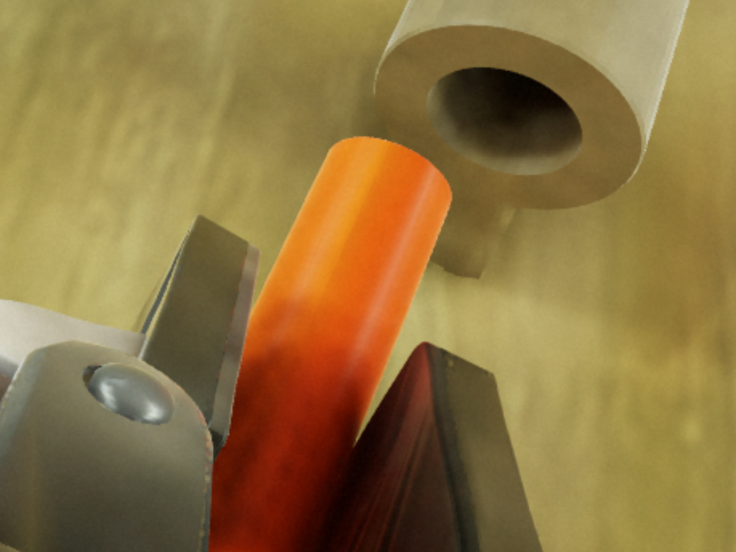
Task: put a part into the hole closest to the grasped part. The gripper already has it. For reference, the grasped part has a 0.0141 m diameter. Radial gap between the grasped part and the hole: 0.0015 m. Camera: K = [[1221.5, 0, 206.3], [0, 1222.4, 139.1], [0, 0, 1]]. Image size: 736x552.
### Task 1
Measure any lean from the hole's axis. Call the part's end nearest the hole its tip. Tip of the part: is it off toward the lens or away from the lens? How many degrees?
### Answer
Toward the lens, 4°
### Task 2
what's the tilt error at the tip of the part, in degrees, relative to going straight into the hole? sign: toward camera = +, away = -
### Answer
+4°
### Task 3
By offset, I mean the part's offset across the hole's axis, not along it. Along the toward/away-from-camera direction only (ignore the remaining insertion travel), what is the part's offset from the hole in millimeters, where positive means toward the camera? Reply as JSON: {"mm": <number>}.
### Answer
{"mm": -2.1}
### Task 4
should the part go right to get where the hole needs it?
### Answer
yes
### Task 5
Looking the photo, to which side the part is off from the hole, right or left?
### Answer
Left
